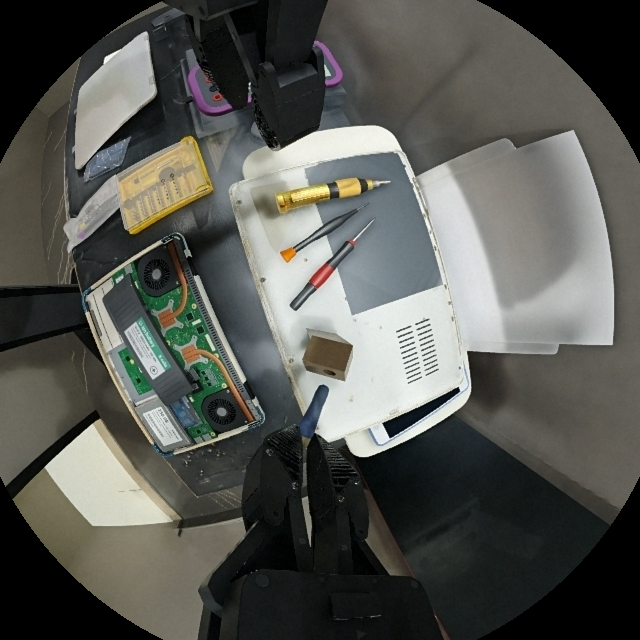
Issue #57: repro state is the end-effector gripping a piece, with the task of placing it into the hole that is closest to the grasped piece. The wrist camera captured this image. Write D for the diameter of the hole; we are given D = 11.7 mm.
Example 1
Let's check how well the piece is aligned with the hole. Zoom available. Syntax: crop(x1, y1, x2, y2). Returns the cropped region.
crop(280, 340, 380, 440)
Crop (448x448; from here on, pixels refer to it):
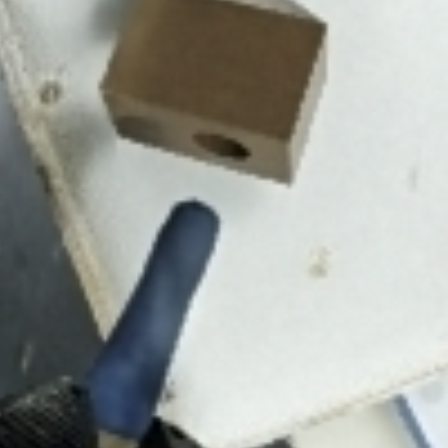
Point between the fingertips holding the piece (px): (104, 414)
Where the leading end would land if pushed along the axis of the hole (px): (230, 124)

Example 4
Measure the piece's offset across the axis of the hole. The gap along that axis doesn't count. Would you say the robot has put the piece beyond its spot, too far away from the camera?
No

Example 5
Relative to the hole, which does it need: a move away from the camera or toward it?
away
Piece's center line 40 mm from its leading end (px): (114, 406)
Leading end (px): (202, 203)
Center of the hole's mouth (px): (221, 146)
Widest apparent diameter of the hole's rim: 60 px
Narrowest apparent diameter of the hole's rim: 20 px

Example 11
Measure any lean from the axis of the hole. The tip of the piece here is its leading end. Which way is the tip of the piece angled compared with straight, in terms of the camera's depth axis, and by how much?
Toward the camera, 9°

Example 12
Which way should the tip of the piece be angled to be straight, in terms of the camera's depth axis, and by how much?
Away from the camera, 9°
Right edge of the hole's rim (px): (249, 155)
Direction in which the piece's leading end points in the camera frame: [0.39, -0.85, 0.36]

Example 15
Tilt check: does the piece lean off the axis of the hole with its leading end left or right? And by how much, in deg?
Right, 3°

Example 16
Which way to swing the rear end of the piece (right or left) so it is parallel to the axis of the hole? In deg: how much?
Right, 3°
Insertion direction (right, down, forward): [0.33, -0.80, 0.50]
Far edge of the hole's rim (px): (218, 155)
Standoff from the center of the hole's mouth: 16 mm
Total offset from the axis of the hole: 13 mm
